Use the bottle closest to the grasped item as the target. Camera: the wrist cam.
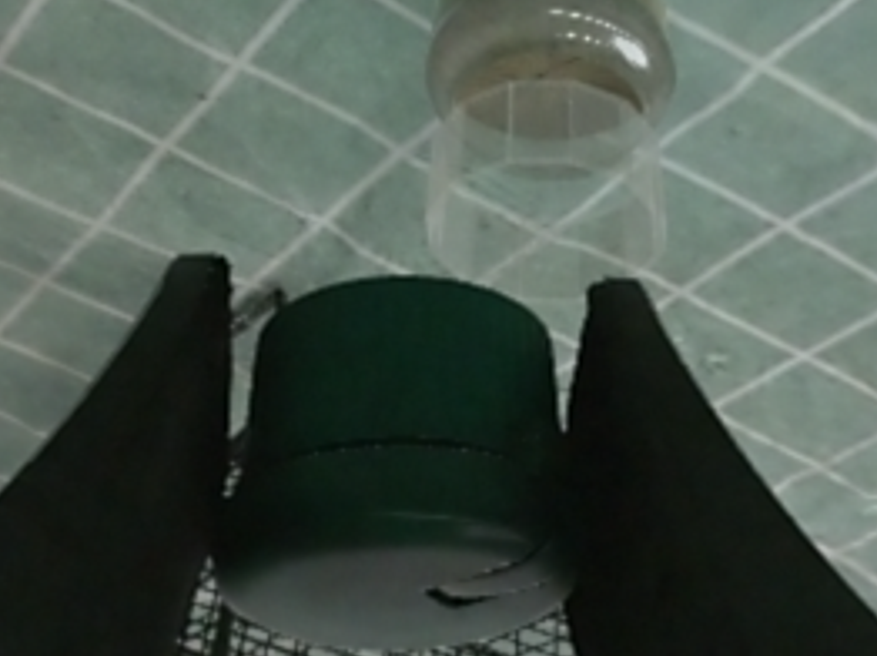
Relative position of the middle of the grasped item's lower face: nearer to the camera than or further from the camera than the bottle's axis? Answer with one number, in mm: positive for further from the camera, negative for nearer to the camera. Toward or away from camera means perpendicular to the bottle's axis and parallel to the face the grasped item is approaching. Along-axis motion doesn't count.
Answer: -7.1
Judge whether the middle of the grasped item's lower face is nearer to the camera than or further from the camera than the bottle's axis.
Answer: Nearer
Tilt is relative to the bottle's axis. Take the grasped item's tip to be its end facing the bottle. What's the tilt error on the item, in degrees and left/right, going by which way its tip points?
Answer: 5° left
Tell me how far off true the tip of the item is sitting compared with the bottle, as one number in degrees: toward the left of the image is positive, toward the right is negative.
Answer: 5°
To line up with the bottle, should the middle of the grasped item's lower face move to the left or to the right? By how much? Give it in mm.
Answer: Right, 16.2 mm
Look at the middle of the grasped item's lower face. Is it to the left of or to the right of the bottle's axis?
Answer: Left
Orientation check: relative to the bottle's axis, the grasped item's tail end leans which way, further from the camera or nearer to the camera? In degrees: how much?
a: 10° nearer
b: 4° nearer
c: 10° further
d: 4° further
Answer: d
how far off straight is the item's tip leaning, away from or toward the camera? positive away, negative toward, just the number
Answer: -4°
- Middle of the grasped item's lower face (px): (405, 351)
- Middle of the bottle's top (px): (546, 235)
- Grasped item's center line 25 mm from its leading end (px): (400, 605)
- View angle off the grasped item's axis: 63°
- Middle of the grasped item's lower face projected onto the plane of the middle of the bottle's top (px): (421, 193)
